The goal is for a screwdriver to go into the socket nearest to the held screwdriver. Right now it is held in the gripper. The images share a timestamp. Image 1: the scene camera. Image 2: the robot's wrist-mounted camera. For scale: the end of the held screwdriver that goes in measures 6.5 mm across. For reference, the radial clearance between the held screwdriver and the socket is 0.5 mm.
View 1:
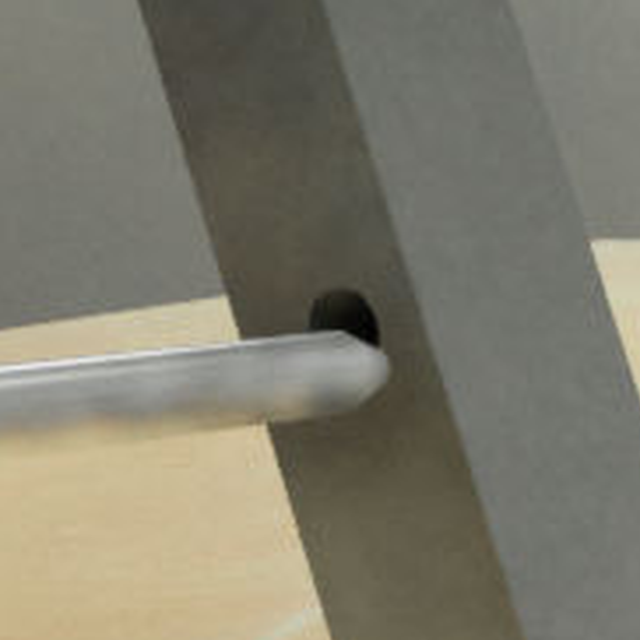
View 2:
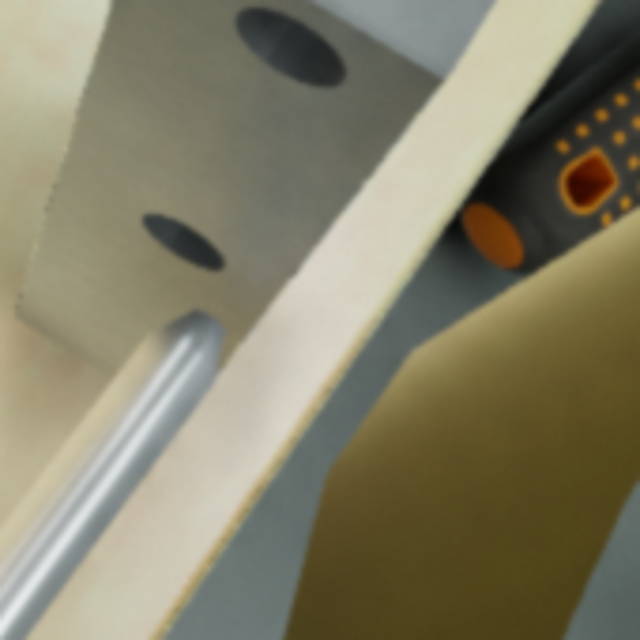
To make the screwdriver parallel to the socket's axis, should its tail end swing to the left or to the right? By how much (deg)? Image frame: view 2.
right, 4°

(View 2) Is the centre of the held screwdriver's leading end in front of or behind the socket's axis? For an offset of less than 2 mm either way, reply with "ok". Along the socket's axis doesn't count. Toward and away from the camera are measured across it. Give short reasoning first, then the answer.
View 2: leading end at (208, 322), socket at (183, 242)
View 1: leading end at (376, 367), socket at (343, 332)
Let g be the gap along the axis, d the offset away from view 2's camera, and s the offset to the right in view 2
s ≈ 5.0 mm
In view 2 it looks 4.4 mm out along the axis: 0.95 g + 0.32 d - 0.01 s = 4.4
In view 1 it looks 3.2 mm across the axis (down is positive): 0.99 d - 0.14 s = 3.2
Solving: g = 3.4 mm, d = 3.9 mm
Final answer: behind

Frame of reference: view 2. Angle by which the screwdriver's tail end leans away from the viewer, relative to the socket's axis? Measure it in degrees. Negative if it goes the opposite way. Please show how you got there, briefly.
Leading end at (208, 322)
20 mm back along its center line: (62, 516)
If it were straight, that would be at (76, 532)
The difference has a component of 4.1 px toward the viewer
At about 2.4 px/mm, that's 4.1 / 2.4 = 1.7 mm
Its tail end leans asin(1.7 / 20) = 5° that way, so its leading end points away from the viewer
Final answer: -5

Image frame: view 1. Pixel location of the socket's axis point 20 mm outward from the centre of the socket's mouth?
(166, 367)

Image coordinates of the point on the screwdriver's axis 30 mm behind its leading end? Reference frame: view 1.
(58, 404)

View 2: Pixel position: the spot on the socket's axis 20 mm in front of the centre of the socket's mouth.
(49, 452)

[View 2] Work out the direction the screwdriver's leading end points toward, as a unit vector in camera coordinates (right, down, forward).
[0.60, -0.73, 0.32]

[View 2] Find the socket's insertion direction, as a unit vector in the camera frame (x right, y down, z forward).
[0.55, -0.80, 0.25]

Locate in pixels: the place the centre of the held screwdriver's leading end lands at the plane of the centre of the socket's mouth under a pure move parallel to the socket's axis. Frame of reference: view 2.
(229, 289)

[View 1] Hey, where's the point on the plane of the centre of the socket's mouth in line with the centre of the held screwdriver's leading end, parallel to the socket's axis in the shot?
(402, 361)

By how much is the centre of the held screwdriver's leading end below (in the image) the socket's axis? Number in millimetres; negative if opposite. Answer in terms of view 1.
3.3

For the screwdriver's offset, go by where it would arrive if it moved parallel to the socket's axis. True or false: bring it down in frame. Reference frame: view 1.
False

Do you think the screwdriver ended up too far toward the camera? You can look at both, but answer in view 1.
Yes

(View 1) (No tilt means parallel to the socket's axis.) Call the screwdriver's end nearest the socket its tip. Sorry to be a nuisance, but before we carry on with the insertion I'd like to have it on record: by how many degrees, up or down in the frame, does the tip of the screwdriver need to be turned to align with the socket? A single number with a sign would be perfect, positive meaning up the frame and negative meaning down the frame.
+4°

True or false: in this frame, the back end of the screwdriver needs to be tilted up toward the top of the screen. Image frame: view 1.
False
